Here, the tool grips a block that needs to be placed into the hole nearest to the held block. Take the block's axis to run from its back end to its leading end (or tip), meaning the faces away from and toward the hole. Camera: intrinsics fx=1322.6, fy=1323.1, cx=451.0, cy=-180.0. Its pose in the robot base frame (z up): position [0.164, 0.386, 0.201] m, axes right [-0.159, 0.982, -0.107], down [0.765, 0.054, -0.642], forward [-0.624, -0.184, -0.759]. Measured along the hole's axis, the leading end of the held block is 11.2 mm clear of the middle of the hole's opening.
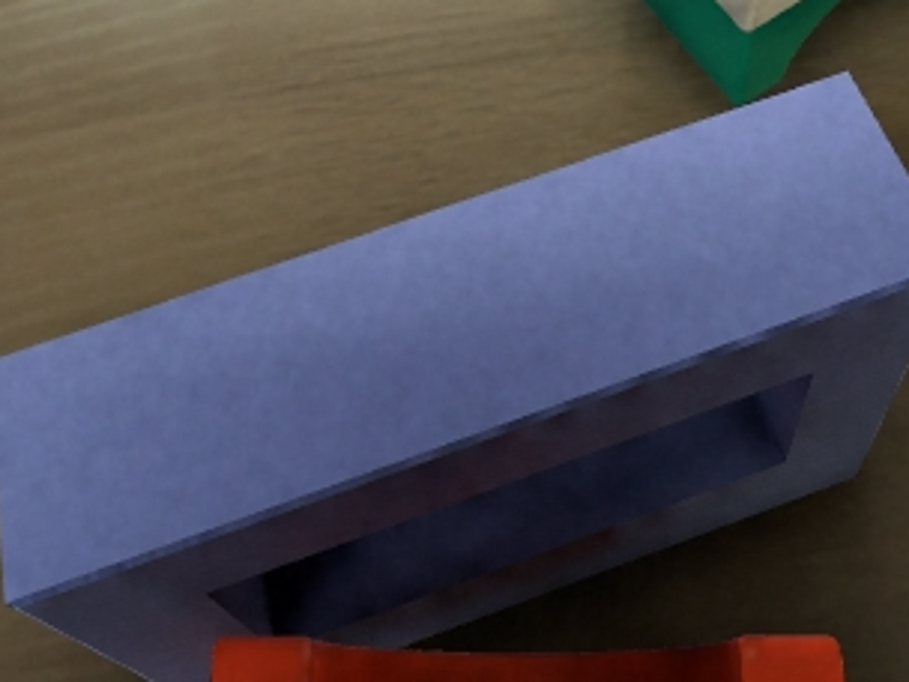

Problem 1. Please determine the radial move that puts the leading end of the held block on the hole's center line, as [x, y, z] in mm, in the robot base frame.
[-2.0, 4.1, -0.1]
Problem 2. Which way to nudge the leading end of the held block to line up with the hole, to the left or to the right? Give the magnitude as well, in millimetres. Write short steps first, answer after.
Leading end at (522, 648), hole at (528, 520)
Gap along the axis ≈ 11.2 mm
Pushed straight in, it lands at (489, 534)
Its miss has a component of 41.7 px to the left
Scale that way ≈ 9.2 px/mm
Offset = 41.7 / 9.2 = 4.5 mm
So: 4.5 mm right
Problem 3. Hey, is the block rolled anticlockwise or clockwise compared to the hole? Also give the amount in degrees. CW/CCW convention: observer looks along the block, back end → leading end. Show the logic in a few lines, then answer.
Across its leading end, its midline runs from (237, 646) to (810, 649)
Matched to the hole, that would run from (241, 648) to (813, 647)
So it's rolled about 4° clockwise
So: 4° clockwise
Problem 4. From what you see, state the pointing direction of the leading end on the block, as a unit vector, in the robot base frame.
[-0.99, -0.15, 0.06]
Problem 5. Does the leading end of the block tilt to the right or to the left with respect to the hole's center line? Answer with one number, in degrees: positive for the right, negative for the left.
18
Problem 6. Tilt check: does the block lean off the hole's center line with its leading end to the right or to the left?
Right
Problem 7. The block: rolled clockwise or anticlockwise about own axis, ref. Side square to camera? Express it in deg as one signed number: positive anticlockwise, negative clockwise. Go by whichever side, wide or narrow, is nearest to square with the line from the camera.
-1
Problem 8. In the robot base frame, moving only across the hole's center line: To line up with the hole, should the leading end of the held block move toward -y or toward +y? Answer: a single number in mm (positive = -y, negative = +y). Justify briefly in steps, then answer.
Move to the right ≈ 4.5 mm, along [-0.44, 0.90, 0.00]
Move further from the camera ≈ 0.1 mm, along [0.00, 0.00, -1.00]
y: 4.5 × 0.9 + 0.1 × 0.0 = 4.0 mm
So: -4.0
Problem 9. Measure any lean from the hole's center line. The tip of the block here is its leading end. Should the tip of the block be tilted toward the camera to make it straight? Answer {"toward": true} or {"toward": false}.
{"toward": false}
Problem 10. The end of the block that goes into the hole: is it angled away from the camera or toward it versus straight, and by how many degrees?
Toward the camera, 3°
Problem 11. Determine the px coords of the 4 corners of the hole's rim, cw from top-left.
(204, 593), (814, 371), (785, 461), (276, 651)
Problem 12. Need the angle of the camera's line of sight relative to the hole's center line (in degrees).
77
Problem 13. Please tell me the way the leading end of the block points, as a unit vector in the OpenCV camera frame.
[0.01, -0.80, 0.60]
